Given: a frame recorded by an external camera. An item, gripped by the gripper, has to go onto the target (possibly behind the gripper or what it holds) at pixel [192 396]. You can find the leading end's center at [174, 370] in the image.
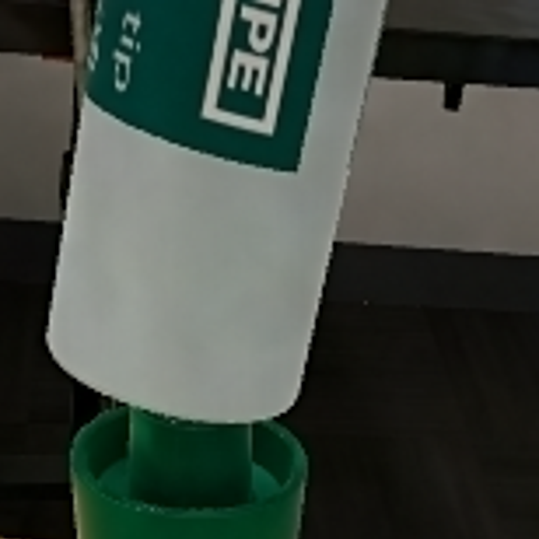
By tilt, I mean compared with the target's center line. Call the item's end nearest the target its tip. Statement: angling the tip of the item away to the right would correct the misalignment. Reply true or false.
true
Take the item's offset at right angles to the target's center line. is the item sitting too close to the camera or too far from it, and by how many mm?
too close to the camera, 4.8 mm
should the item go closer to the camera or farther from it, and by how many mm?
farther from the camera, 4.8 mm
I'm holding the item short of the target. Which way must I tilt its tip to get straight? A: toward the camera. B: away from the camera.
B
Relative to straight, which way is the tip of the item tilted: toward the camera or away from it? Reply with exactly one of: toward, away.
toward
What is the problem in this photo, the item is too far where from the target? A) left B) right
A
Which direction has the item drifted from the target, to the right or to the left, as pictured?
It has drifted to the left.
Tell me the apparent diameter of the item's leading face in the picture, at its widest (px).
257 px
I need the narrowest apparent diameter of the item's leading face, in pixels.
91 px
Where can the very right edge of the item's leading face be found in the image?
[296, 397]
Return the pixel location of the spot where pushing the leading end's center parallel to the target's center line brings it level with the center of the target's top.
[173, 425]
